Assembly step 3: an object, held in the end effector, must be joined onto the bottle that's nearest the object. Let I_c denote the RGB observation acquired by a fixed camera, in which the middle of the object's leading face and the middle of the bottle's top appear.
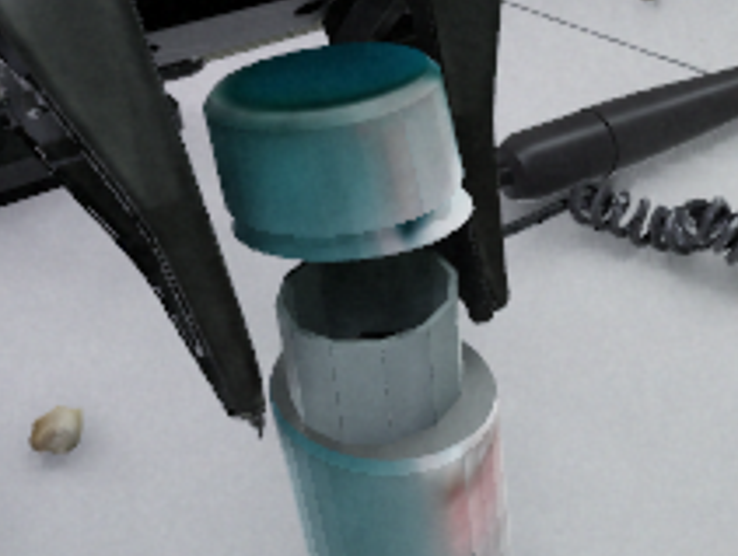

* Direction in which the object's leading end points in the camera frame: [0.13, 0.95, 0.30]

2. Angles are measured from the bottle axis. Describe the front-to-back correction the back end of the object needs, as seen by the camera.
Leaning toward the camera

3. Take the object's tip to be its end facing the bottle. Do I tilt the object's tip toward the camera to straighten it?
No.
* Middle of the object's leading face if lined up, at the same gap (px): (359, 223)

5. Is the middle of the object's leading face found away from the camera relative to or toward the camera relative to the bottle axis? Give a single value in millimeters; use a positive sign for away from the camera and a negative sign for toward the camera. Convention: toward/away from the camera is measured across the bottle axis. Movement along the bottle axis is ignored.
+4

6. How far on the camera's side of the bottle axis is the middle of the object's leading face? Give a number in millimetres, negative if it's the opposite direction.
-4
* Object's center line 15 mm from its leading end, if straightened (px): (340, 130)
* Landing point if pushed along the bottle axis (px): (357, 273)
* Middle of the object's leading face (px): (349, 210)
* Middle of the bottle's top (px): (366, 287)

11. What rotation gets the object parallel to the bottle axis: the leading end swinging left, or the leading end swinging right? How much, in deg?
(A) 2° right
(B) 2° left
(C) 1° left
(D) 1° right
B

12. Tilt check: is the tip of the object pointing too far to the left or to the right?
right
